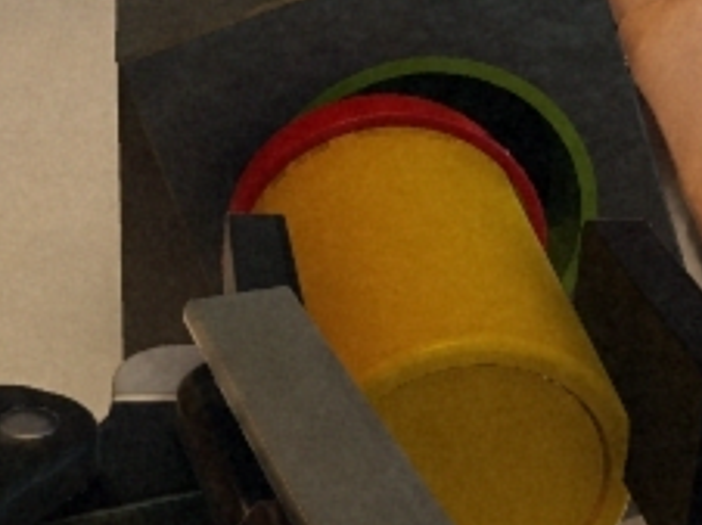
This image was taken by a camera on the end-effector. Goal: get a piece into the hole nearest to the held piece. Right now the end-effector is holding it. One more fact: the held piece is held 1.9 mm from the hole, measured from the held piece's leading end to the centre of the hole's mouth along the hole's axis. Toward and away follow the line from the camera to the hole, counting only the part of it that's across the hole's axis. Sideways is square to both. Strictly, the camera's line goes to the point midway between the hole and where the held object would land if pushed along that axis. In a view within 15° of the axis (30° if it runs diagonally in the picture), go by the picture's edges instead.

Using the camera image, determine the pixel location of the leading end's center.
(372, 228)

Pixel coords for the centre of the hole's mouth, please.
(423, 223)

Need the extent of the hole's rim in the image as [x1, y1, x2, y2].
[265, 73, 581, 363]

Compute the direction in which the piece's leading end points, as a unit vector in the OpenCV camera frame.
[-0.03, -0.38, 0.92]

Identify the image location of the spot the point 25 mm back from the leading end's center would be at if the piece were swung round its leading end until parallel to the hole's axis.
(405, 312)

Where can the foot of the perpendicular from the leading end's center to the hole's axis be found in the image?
(425, 228)

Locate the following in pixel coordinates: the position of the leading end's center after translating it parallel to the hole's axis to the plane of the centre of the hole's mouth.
(370, 223)

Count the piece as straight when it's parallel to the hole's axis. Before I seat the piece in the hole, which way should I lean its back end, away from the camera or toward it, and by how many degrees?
Toward the camera, by 4 degrees.

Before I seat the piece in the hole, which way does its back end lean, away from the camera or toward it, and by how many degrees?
Away from the camera, by 4 degrees.

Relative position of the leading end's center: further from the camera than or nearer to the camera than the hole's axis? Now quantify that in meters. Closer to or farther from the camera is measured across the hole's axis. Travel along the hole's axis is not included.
0.0031 m nearer

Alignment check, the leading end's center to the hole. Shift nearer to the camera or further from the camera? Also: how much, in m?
0.0031 m further

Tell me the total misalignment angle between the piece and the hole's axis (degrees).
4
